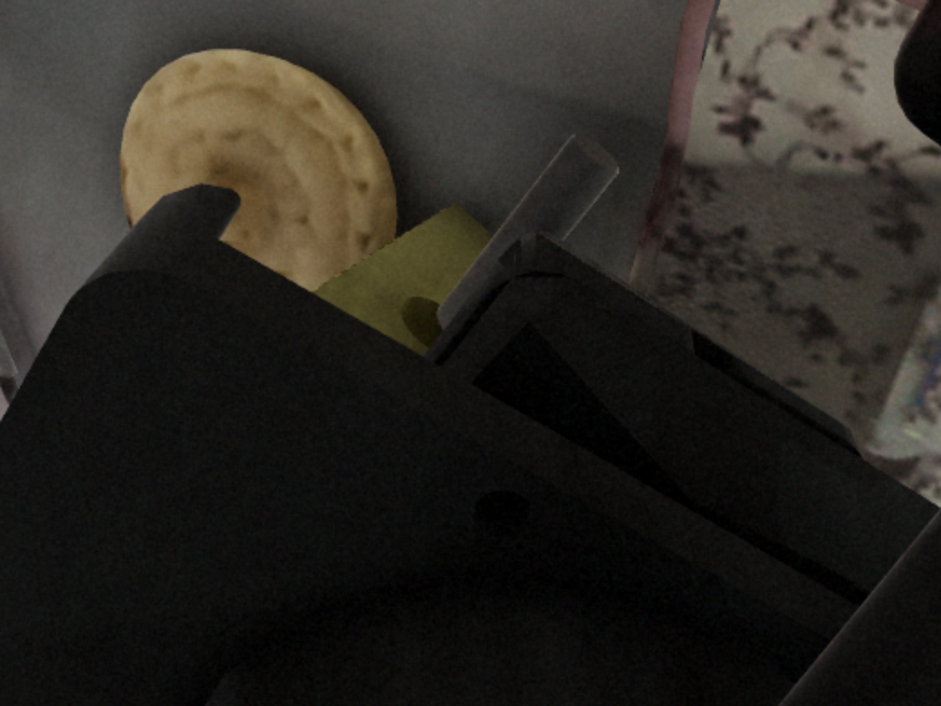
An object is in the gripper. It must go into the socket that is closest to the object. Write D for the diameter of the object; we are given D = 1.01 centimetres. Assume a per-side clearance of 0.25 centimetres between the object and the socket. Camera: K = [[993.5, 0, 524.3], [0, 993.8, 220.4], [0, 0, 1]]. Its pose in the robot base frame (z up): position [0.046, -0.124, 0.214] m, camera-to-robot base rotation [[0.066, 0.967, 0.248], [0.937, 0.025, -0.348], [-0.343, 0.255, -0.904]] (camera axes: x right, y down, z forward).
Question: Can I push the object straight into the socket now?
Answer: No. Shift the object 3.9 mm to the left and 8.2 mm away from the viewer. Then guide it straight in.

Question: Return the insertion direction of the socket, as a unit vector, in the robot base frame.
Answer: [0.75, -0.66, 0.00]

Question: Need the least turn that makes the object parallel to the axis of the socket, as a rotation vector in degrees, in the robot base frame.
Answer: [1, 1, -1]

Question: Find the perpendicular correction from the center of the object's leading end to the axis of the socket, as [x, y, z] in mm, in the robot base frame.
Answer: [-3.1, -3.5, -7.7]
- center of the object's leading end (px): (455, 330)
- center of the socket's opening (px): (433, 325)
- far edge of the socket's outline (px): (446, 309)
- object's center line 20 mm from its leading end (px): (515, 254)
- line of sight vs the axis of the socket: 57°
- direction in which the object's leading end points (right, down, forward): [-0.57, 0.72, 0.40]
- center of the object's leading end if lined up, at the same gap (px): (453, 300)
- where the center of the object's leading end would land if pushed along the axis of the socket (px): (434, 355)
